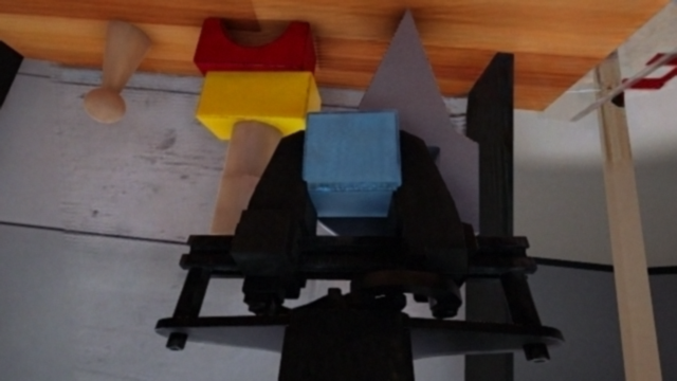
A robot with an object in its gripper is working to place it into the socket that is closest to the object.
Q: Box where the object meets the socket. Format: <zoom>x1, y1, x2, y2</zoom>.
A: <zoom>190, 40, 490, 340</zoom>
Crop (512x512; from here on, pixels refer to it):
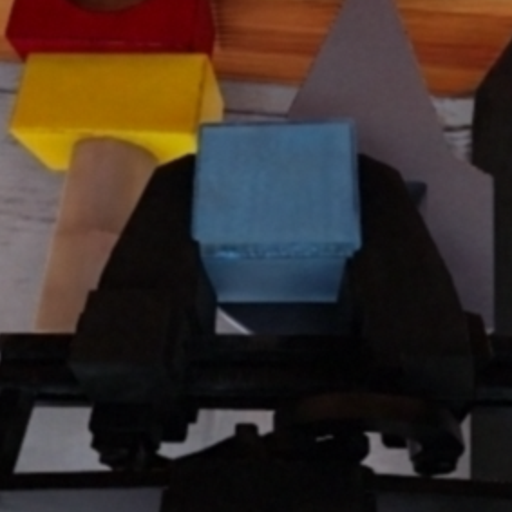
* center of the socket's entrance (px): [352, 241]
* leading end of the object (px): [279, 244]
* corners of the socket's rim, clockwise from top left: [288, 176], [427, 182], [423, 313], [275, 301]
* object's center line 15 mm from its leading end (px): [277, 216]
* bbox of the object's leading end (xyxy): [212, 189, 347, 303]
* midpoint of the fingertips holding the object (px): [278, 194]
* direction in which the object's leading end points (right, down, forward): [0.08, 0.37, 0.93]
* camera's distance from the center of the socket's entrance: 13.6 cm
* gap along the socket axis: 8 mm
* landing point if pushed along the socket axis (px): [283, 254]
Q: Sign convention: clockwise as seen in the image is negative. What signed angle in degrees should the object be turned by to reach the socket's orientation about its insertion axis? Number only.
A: -6
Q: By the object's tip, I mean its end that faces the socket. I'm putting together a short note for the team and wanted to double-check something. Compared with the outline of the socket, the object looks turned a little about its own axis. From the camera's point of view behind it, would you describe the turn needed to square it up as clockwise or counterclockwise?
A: Clockwise
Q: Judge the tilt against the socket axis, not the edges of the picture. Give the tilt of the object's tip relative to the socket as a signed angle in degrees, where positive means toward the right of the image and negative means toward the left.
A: -5°
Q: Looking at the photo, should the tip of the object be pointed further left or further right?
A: It should be pointed further right.
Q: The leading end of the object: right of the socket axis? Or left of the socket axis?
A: left
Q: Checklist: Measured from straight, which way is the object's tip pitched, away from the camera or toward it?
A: The tip is pitched 4° toward the camera.
